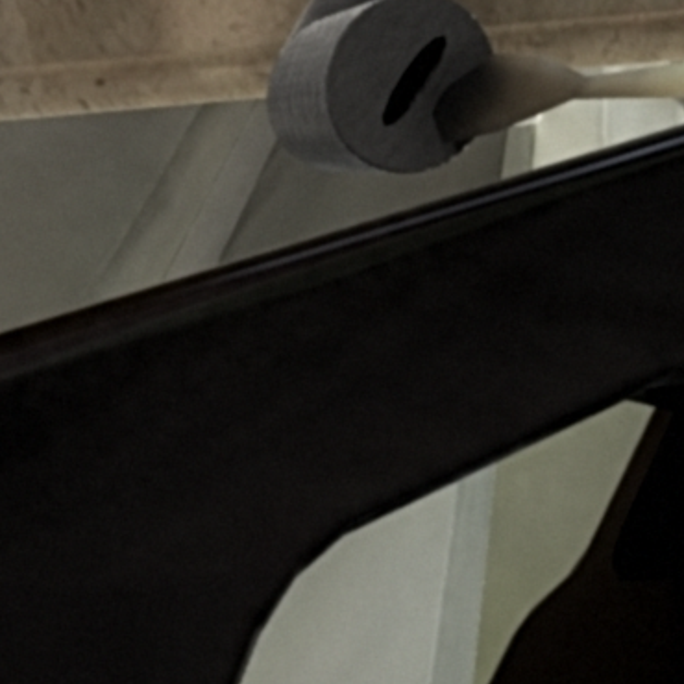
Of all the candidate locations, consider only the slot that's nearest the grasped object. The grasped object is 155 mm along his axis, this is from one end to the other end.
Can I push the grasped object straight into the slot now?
Not yet. Move the grasped object 4.2 mm toward the top of the picture and 4.2 mm to the near side. Then guide it straight in.
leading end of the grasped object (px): (443, 99)
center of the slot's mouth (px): (415, 79)
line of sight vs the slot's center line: 18°
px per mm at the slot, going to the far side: 5.1
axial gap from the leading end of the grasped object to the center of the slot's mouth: 3.3 mm
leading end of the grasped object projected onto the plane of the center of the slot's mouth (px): (437, 99)
